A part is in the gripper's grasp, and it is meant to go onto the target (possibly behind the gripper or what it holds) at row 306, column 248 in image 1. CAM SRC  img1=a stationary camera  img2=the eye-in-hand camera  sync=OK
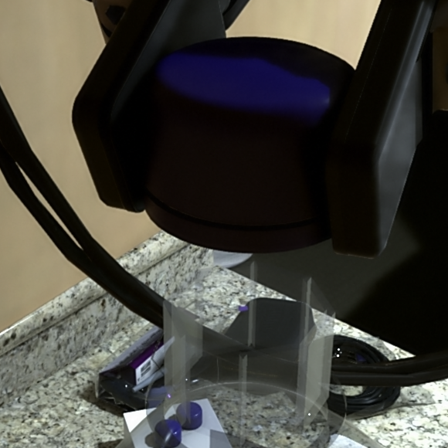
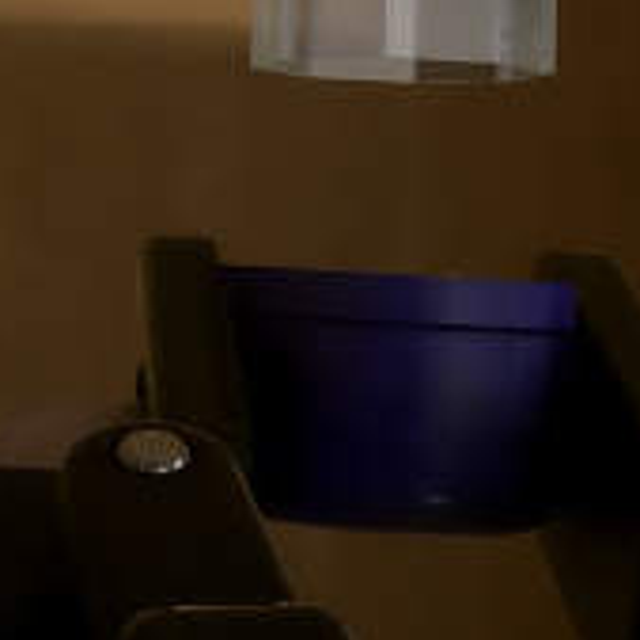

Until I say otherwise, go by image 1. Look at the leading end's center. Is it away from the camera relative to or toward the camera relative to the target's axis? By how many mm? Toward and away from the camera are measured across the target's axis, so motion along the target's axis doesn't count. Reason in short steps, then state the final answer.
Image 1: leading end at (250, 198), target at (248, 306)
Image 2: leading end at (387, 273), target at (399, 70)
Let g be the gap along the axis, d the offset away from image 1's camera, and s the offset to the right in image 1
s ≈ -0.2 mm
In image 1 it looks 15.4 mm out along the axis: 0.82 g + 0.57 d = 15.4
In image 2 it looks 17.0 mm out along the axis: 1.0 g - 0.09 d - 0.01 s = 17.0
Solving: g = 17.2 mm, d = 2.3 mm
Answer: away, 2.3 mm
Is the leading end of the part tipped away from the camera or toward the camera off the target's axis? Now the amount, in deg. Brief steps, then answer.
Leading end at (250, 198)
20 mm back along its center line: (253, 66)
If it were straight, that would be at (255, 68)
The difference has a component of 1.1 px away from the camera
At about 2.86 px/mm, that's 1.1 / 2.86 = 0.4 mm
Its back end leans asin(0.4 / 20) = 1° that way, so its leading end points toward the camera
Answer: toward, 1°
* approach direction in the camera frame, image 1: [-0.03, 0.86, 0.51]
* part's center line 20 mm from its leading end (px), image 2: (378, 515)
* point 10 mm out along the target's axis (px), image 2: (395, 187)
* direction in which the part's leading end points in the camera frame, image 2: [0.06, -0.99, 0.09]
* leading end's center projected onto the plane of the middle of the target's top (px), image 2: (393, 68)
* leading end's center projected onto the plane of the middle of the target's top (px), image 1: (247, 298)
